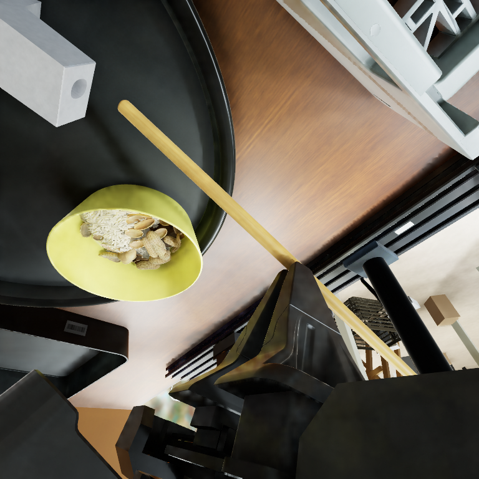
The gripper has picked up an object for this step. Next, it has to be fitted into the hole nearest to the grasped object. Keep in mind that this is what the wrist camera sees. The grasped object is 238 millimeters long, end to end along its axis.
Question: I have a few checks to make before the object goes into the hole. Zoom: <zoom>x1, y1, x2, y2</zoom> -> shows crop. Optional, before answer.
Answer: <zoom>40, 40, 180, 180</zoom>
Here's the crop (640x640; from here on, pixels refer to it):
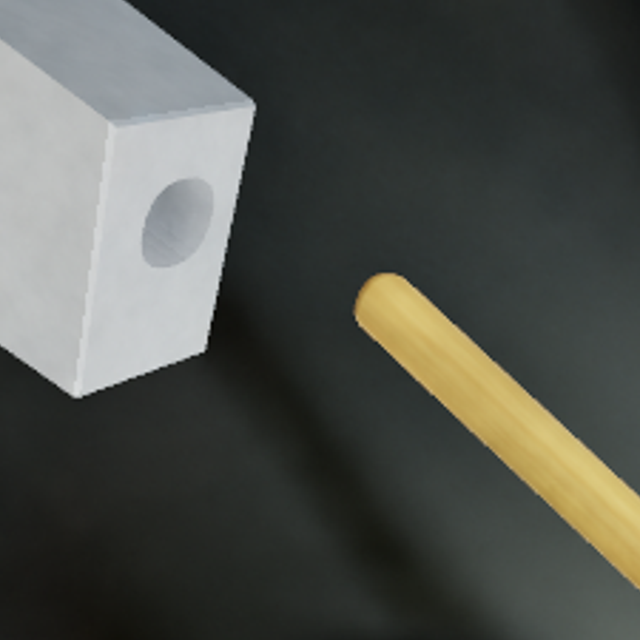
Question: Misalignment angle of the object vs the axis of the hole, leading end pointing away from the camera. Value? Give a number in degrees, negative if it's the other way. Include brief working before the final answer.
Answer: If it were straight, the object would be seen about 67° from end-on
It's seen about 60° from end-on
Its back end leans 67 - 60 = 7° closer to the camera, so its leading end points farther from the camera
So: 7
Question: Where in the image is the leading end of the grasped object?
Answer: [373, 294]
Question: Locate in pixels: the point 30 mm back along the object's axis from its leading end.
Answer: [574, 482]
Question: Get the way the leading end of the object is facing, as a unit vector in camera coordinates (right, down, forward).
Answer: [-0.73, -0.68, -0.06]
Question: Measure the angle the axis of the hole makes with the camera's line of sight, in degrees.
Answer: 61°
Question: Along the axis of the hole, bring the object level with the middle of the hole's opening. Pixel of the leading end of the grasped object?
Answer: [214, 173]
